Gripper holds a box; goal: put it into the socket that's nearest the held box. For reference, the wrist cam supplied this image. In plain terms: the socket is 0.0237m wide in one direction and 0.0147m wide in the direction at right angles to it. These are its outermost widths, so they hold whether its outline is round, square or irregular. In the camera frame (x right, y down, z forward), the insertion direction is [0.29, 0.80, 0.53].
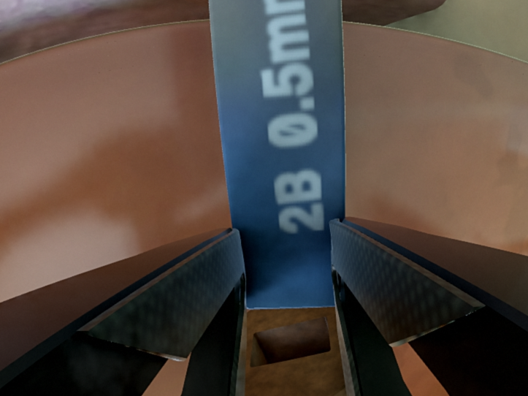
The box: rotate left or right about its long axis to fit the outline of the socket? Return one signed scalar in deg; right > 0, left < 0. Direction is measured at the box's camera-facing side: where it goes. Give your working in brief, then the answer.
Across its leading end, its midline runs from (247, 293) to (340, 290)
Matched to the socket, that would run from (247, 294) to (340, 290)
So it's rolled about 1° left
So: 1
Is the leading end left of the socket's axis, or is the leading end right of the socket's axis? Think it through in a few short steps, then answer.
Leading end at (293, 292), socket at (289, 341)
Gap along the axis ≈ 19.9 mm
Pushed straight in, it lands at (314, 346)
Its miss has a component of 21.1 px right
Scale that way ≈ 3.49 px/mm
Offset = 21.1 / 3.49 = 6.0 mm
So: right
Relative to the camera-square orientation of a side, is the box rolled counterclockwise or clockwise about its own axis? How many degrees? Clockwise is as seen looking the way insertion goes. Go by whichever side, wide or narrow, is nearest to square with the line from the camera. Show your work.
Across its leading end, its midline runs from (247, 293) to (340, 290)
Square to the camera, that would run from (247, 295) to (340, 289)
So it's rolled about 3° clockwise
So: 3 degrees clockwise
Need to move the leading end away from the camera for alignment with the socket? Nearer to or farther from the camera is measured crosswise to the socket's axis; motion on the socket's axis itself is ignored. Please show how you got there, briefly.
Leading end at (293, 292), socket at (289, 341)
Gap along the axis ≈ 19.9 mm
Pushed straight in, it lands at (314, 346)
Its miss has a component of 14.3 px toward the camera
Scale that way ≈ 2.37 px/mm
Offset = 14.3 / 2.37 = 6.0 mm
So: yes
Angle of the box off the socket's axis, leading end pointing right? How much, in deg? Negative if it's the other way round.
-14
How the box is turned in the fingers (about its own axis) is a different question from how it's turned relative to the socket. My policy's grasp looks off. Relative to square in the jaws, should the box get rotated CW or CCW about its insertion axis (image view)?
CCW
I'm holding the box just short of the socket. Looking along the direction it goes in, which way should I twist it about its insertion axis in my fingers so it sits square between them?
Counterclockwise
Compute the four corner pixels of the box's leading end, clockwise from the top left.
(250, 278), (337, 275), (343, 307), (244, 310)
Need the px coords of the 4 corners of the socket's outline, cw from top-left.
(253, 332), (326, 316), (331, 351), (249, 367)
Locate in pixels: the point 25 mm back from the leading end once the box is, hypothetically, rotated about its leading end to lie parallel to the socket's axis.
(259, 201)
